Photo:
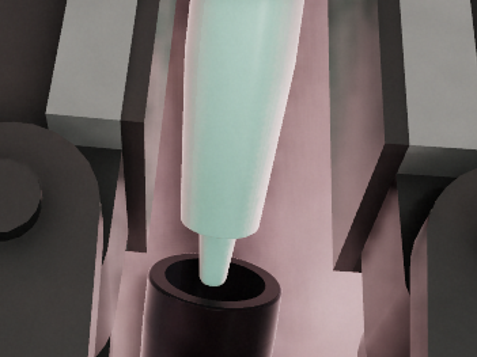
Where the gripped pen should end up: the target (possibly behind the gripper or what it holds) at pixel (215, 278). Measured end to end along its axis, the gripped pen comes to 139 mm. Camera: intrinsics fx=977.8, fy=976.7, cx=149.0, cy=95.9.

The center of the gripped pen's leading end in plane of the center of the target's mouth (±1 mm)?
Yes
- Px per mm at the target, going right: 8.3
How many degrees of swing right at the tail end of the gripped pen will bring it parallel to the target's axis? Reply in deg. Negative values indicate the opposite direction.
0.3
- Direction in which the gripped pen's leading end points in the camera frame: [-0.09, 0.94, 0.32]
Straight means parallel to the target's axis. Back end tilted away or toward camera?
toward
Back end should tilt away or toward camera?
away
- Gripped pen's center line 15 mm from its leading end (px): (226, 164)
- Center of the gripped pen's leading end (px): (211, 282)
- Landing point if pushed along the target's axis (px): (211, 288)
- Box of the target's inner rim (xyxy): [164, 258, 265, 301]
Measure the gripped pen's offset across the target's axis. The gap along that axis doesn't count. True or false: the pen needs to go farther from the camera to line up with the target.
True
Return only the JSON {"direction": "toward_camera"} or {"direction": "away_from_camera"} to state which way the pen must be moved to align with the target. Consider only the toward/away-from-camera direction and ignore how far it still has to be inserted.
{"direction": "away_from_camera"}
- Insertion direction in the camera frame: [-0.11, 0.97, 0.23]
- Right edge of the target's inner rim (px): (265, 286)
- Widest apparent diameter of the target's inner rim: 101 px
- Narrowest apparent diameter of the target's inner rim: 41 px
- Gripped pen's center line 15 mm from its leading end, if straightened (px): (227, 161)
